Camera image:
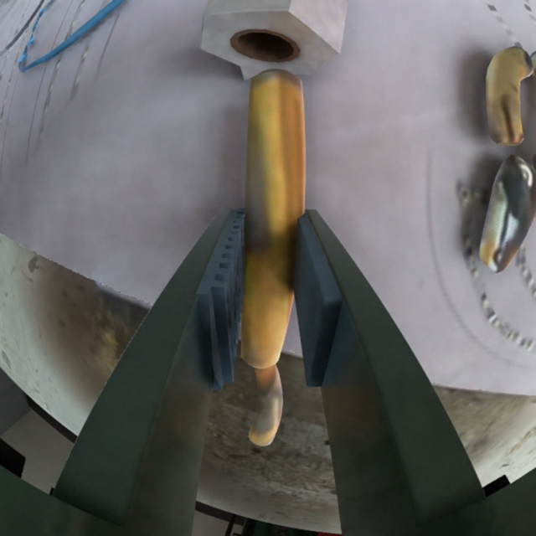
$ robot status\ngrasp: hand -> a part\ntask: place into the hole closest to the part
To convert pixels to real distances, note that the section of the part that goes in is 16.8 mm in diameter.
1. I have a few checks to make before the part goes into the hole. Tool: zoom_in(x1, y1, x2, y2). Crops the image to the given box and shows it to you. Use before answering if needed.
zoom_in(150, 0, 450, 300)
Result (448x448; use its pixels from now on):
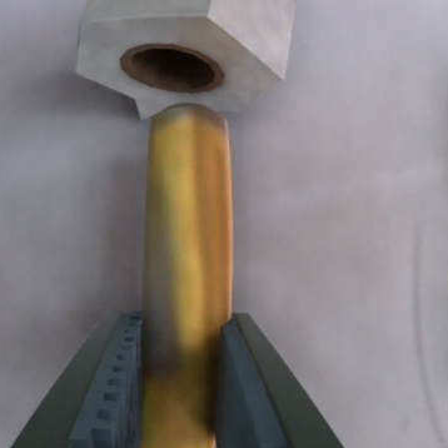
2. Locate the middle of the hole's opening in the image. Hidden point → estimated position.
[171, 70]
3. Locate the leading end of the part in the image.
[190, 112]
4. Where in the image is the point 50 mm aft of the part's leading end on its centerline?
[177, 345]
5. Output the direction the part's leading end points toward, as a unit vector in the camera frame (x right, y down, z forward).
[0.05, -0.96, -0.28]
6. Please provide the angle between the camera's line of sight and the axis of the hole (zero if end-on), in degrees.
60.9°
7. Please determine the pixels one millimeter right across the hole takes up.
5.0
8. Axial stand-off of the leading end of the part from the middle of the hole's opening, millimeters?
7 mm
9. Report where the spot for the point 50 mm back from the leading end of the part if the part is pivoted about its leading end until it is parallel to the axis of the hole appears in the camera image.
[146, 341]
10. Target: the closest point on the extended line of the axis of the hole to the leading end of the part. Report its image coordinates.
[164, 99]
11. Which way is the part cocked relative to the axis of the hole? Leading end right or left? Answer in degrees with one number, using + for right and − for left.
-7.3
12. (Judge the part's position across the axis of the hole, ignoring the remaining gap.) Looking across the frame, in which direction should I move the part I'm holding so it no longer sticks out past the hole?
To the left.
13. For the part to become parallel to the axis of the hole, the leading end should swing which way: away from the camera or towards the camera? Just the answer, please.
Towards
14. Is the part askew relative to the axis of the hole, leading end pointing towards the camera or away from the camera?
Away
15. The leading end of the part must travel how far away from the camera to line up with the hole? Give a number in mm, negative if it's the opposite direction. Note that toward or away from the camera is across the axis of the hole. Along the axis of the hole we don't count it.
-4
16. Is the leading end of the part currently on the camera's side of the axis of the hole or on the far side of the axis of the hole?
Far side
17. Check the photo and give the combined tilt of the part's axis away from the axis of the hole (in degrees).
7.6°
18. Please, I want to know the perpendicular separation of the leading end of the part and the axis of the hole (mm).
7 mm
